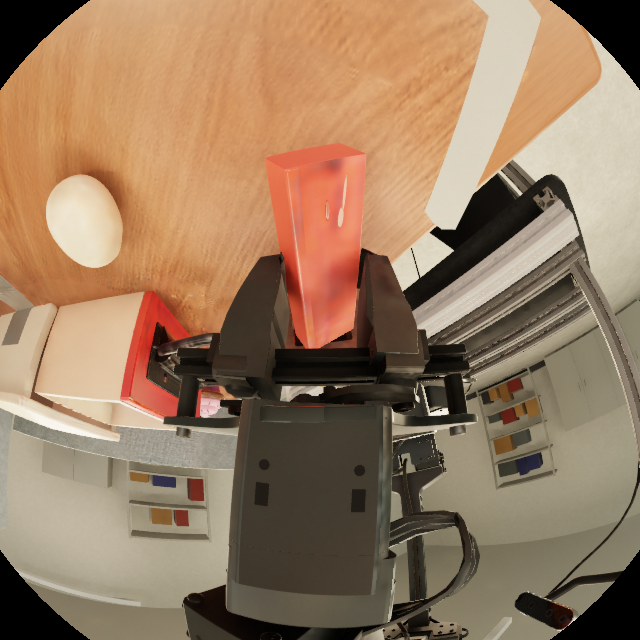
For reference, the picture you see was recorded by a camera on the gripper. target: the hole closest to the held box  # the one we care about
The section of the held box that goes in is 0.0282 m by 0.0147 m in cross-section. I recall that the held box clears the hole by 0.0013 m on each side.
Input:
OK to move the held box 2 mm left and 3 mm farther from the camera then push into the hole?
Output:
Not yet. Swing the held box's back end 7° closer to the camera, pivoting on its leading end. Twist it 25° clockwise, as seen from its back end. Then make that move, and slide it straight in.
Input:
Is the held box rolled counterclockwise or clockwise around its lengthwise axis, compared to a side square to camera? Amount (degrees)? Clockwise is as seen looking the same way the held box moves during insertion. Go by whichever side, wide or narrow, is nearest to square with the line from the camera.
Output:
34° counterclockwise
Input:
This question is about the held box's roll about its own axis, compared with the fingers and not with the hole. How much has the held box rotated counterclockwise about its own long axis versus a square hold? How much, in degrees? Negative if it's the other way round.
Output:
+32
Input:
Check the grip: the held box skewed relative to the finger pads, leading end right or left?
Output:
left
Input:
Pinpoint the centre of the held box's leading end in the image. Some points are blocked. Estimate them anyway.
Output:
[324, 332]
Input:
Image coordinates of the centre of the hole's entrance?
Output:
[321, 328]
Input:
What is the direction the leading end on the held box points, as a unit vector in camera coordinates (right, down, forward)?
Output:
[0.01, 0.61, 0.80]
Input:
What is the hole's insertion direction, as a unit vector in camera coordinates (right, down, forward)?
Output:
[0.00, 0.51, 0.86]
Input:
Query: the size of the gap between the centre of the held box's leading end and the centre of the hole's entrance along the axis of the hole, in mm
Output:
1
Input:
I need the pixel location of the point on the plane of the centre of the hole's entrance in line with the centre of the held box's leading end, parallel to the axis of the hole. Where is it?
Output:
[324, 333]
